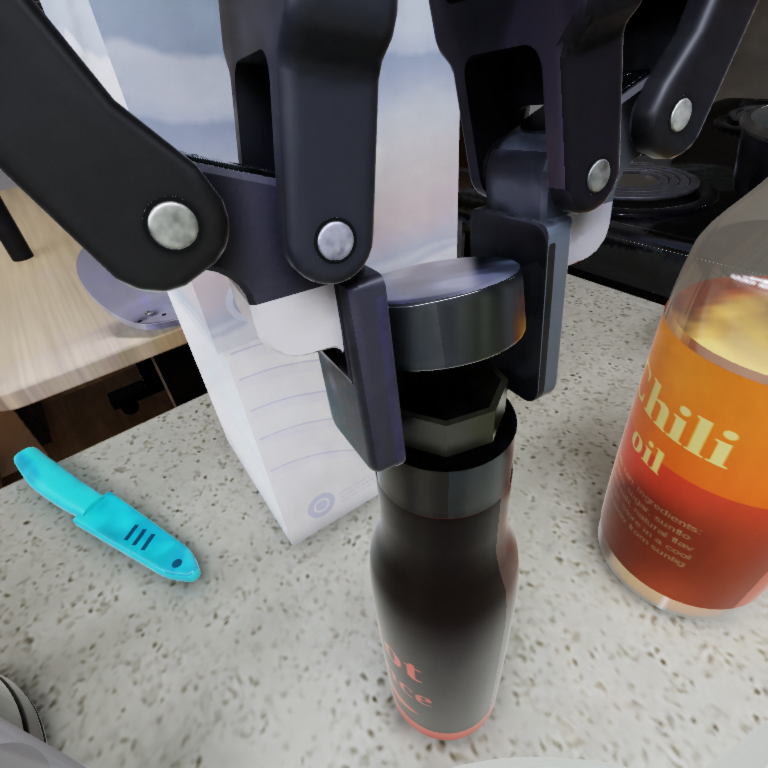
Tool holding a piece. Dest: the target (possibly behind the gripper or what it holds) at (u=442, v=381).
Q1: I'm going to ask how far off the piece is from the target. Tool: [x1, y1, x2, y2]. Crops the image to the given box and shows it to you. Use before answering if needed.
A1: [320, 240, 560, 480]
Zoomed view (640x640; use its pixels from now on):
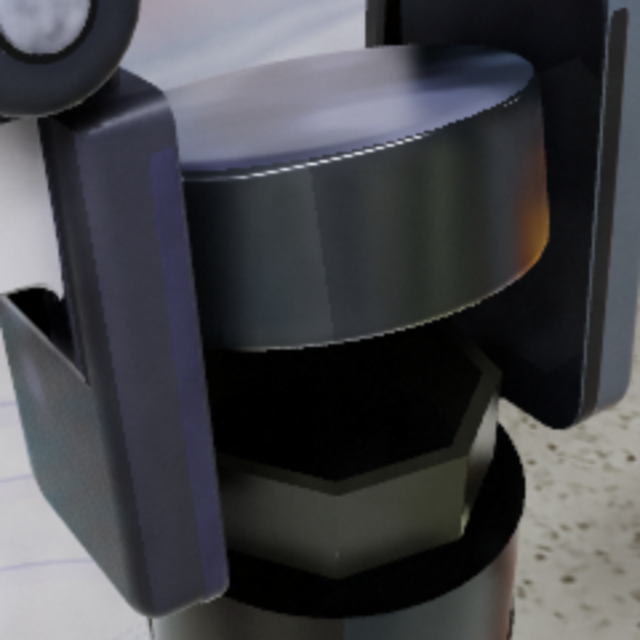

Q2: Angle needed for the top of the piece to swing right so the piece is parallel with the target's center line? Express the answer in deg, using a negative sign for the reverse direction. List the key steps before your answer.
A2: Leading end at [320, 263]
10 mm back along its center line: [301, 131]
If it were straight, that would be at [320, 141]
The difference has a component of 18.8 px left
At about 14.41 px/mm, that's 18.8 / 14.41 = 1.3 mm
Its top leans asin(1.3 / 10) = 7° that way, so its leading end points right
Final answer: 7

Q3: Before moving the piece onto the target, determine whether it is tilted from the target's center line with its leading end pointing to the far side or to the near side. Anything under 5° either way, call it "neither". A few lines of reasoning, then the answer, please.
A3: If it were straight, the piece would be seen about 57° from end-on
It's seen about 71° from end-on
Its top leans 71 - 57 = 14° to the far side, so its leading end points to the near side
Final answer: near side

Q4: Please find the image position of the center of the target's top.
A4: [326, 377]

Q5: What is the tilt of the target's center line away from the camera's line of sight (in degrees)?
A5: 52°

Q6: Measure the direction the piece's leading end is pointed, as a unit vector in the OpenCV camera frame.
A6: [0.18, 0.90, 0.40]

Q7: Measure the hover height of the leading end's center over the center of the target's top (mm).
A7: 11.0 mm

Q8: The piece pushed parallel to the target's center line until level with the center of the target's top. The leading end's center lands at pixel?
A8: [321, 380]
